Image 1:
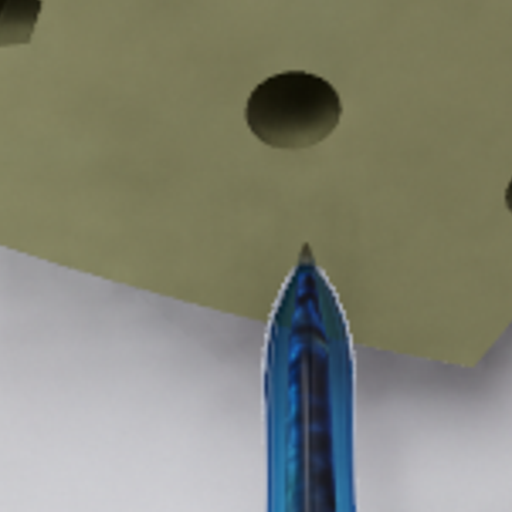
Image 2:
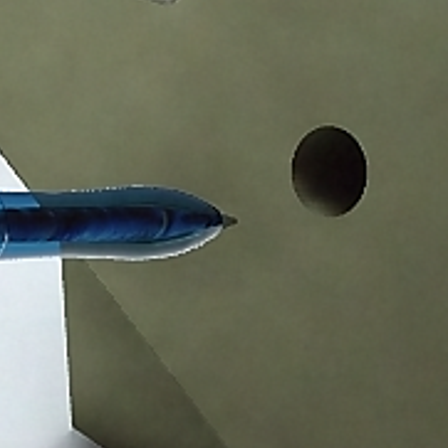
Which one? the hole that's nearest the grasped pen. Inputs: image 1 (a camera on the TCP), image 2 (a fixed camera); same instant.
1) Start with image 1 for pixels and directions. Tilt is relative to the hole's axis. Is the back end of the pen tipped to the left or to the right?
left

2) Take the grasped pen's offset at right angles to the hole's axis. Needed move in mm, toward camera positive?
7 mm

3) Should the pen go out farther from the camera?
No

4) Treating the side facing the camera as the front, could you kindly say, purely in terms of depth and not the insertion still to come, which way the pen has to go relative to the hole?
Toward the front
